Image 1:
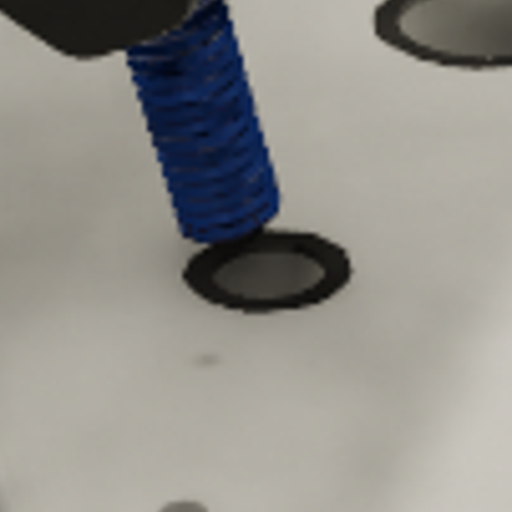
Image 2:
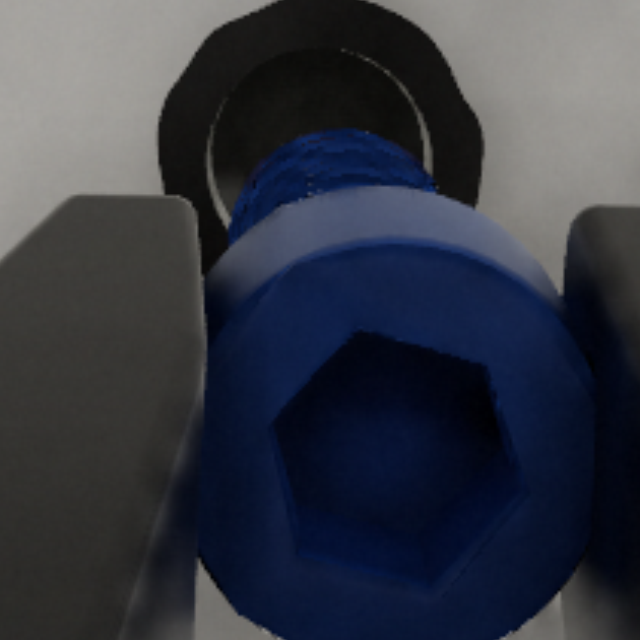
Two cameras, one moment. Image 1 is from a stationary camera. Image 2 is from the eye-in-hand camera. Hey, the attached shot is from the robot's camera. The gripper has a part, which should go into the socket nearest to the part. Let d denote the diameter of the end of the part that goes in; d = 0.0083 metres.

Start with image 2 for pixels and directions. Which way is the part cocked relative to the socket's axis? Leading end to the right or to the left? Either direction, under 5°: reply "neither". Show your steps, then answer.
Leading end at (337, 233)
20 mm back along its center line: (378, 375)
If it were straight, that would be at (343, 263)
The difference has a component of 35.2 px to the right
At about 31.45 px/mm, that's 35.2 / 31.45 = 1.1 mm
Its back end leans asin(1.1 / 20) = 3° that way, so its leading end points to the left
Answer: neither
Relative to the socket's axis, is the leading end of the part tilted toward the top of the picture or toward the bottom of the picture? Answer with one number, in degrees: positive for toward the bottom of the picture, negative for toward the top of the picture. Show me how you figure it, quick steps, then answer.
Leading end at (337, 233)
20 mm back along its center line: (378, 375)
If it were straight, that would be at (343, 263)
The difference has a component of 113.4 px toward the bottom of the picture
At about 32.14 px/mm, that's 113.4 / 32.14 = 3.5 mm
Its back end leans asin(3.5 / 20) = 10° that way, so its leading end points toward the top of the picture
Answer: -10
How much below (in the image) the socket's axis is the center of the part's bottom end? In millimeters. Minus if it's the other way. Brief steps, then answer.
Leading end at (337, 233), socket at (319, 161)
Gap along the axis ≈ 4.6 mm
Pushed straight in, it lands at (336, 228)
Its miss has a component of 66.6 px toward the bottom of the picture
Scale that way ≈ 26.15 px/mm
Offset = 66.6 / 26.15 = 2.5 mm
Answer: 2.5
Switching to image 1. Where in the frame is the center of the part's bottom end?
(231, 218)
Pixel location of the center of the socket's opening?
(268, 269)
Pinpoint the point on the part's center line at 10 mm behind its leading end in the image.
(199, 102)
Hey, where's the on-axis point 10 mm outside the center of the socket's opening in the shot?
(262, 154)
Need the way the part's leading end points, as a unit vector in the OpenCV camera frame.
[0.23, 0.80, 0.56]
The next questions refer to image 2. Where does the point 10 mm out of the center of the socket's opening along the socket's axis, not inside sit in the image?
(320, 168)
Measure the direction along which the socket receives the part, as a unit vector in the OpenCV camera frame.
[0.00, 0.15, 0.99]
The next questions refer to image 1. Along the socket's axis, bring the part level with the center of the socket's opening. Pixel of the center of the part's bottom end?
(234, 269)
